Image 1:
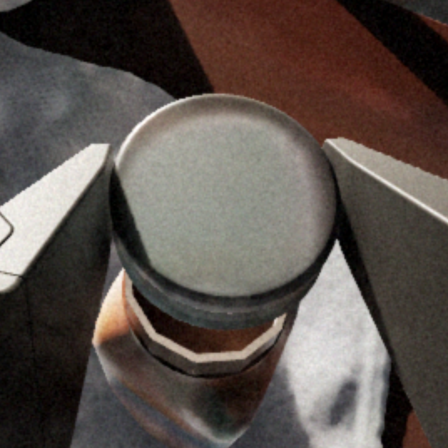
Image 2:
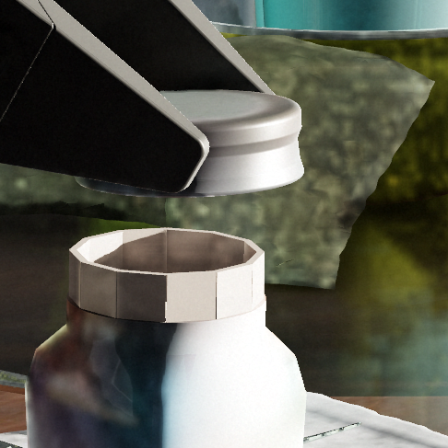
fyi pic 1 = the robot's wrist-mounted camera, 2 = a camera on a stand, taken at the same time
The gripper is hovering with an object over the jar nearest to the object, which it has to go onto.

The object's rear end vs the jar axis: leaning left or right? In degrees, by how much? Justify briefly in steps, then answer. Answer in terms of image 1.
Bottom at (219, 215)
10 mm back along its center line: (223, 191)
If it were straight, that would be at (224, 189)
The difference has a component of 0.6 px left
At about 5.52 px/mm, that's 0.6 / 5.52 = 0.1 mm
Its rear end leans asin(0.1 / 10) = 1° that way, so its bottom points right
So: Left, 1°
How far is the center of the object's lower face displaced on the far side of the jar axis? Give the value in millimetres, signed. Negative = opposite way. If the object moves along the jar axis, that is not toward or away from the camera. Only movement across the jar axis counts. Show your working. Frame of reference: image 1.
Image 1: bottom at (219, 215), jar at (208, 269)
Image 2: bottom at (189, 176), jar at (167, 250)
Let g be the gap along the axis, d the offset away from image 1's camera, and s the offset to the right in image 1
s ≈ -0.1 mm
In image 1 it looks 10.1 mm out along the axis: 0.4 g + 0.92 d = 10.1
In image 2 it looks 13.8 mm out along the axis: 0.97 g - 0.13 d - 0.2 s = 13.8
Solving: g = 14.8 mm, d = 4.5 mm
So: 4.5
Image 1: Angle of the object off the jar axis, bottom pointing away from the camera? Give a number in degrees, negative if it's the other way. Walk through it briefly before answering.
Bottom at (219, 215)
10 mm back along its center line: (223, 191)
If it were straight, that would be at (224, 189)
The difference has a component of 2.6 px closer to the camera
At about 4.78 px/mm, that's 2.6 / 4.78 = 0.5 mm
Its rear end leans asin(0.5 / 10) = 3° that way, so its bottom points farther from the camera
So: 3
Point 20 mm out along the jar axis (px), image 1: (217, 224)
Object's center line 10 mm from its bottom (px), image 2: (188, 122)
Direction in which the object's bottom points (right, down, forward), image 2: [0.02, 0.98, 0.19]
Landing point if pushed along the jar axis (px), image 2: (188, 254)
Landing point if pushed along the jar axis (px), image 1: (212, 248)
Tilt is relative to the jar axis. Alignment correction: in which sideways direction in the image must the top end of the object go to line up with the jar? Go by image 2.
Right
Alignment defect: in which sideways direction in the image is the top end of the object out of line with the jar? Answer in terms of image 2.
Left
